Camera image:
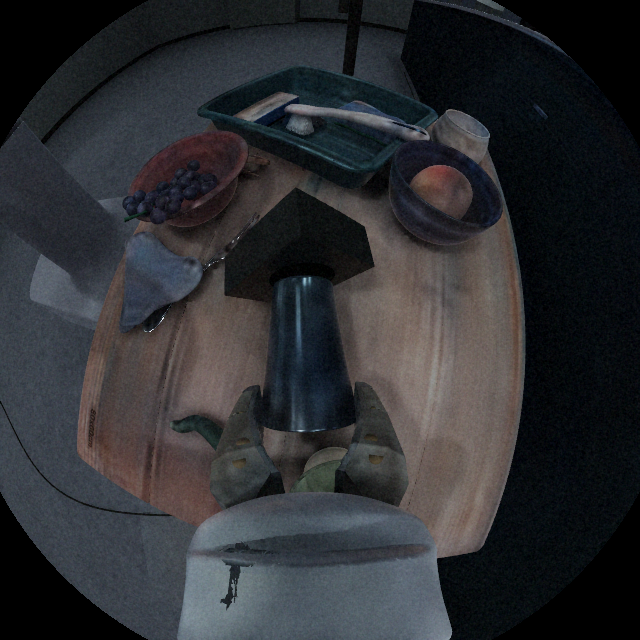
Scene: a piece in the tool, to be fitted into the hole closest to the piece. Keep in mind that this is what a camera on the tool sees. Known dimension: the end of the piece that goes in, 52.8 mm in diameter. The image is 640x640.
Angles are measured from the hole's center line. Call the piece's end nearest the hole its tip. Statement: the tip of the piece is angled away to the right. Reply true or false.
true
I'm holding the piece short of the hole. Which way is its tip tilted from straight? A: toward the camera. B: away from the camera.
A
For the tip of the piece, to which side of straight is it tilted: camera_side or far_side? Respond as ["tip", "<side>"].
["tip", "camera_side"]
